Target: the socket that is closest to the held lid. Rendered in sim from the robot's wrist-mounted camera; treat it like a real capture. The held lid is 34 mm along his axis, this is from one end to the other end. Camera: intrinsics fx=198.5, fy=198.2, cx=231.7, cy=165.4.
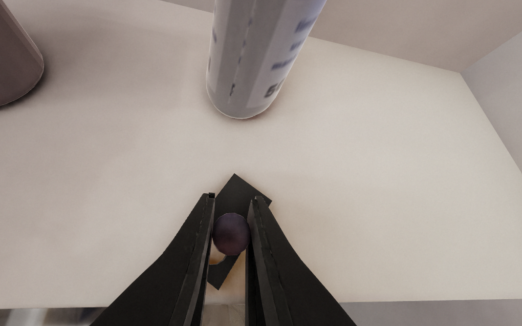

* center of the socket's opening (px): [213, 245]
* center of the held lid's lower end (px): [227, 236]
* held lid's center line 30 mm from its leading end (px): [231, 233]
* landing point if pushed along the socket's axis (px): [225, 238]
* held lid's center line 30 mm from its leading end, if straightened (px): [242, 230]

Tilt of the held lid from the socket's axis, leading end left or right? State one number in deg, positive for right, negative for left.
8

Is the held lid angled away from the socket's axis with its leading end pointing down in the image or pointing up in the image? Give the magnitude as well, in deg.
up, 2°

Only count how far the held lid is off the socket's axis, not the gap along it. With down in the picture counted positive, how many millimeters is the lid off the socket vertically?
-4.0 mm

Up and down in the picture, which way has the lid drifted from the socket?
Up
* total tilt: 8°
